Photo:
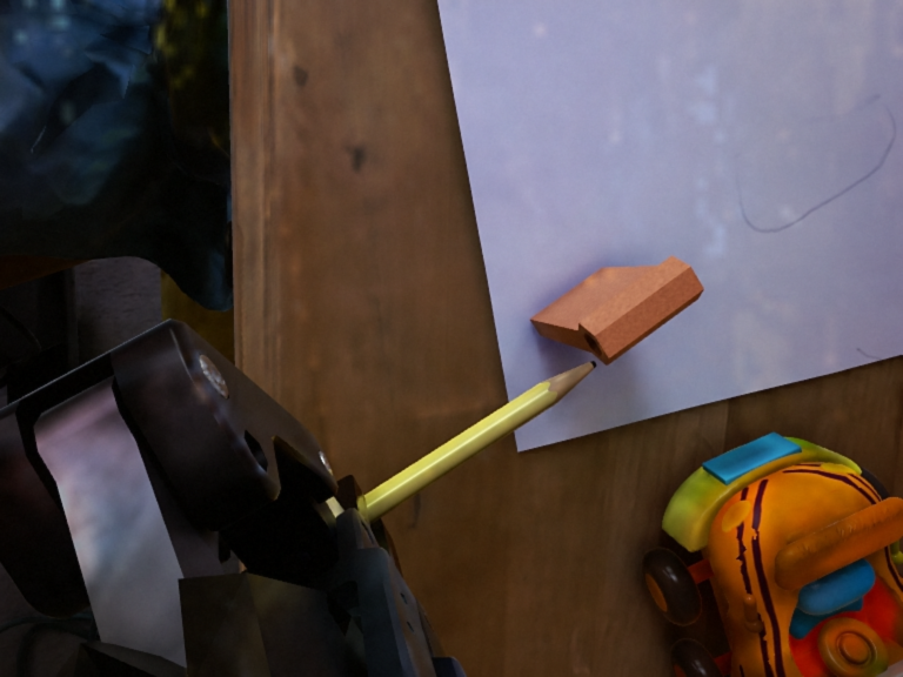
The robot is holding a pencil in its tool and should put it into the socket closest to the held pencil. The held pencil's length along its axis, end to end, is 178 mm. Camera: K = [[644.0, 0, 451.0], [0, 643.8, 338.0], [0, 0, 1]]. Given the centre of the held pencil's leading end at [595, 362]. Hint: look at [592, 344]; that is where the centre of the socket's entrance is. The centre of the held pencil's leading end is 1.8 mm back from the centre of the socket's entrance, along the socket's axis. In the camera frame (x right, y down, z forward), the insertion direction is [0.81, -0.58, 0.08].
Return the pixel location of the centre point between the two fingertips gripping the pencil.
[337, 525]
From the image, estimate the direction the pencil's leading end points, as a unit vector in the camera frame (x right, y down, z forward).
[0.84, -0.51, 0.19]
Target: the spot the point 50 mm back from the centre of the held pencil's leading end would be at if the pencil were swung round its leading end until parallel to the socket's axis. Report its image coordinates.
[453, 466]
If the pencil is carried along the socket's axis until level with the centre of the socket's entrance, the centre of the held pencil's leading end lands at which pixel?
[600, 358]
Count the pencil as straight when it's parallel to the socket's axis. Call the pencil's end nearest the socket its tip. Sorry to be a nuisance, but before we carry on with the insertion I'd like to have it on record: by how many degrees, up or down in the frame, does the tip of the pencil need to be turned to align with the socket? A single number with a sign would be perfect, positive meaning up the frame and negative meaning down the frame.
+3°
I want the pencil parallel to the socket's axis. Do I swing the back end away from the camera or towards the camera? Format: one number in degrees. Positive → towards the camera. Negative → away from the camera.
-7
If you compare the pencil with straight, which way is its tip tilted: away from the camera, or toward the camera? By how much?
Away from the camera, 7 degrees
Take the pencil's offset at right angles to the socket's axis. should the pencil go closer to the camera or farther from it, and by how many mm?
closer to the camera, 3 mm
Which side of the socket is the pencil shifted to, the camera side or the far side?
The far side, 3 mm.
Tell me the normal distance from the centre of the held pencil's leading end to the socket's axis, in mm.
5 mm
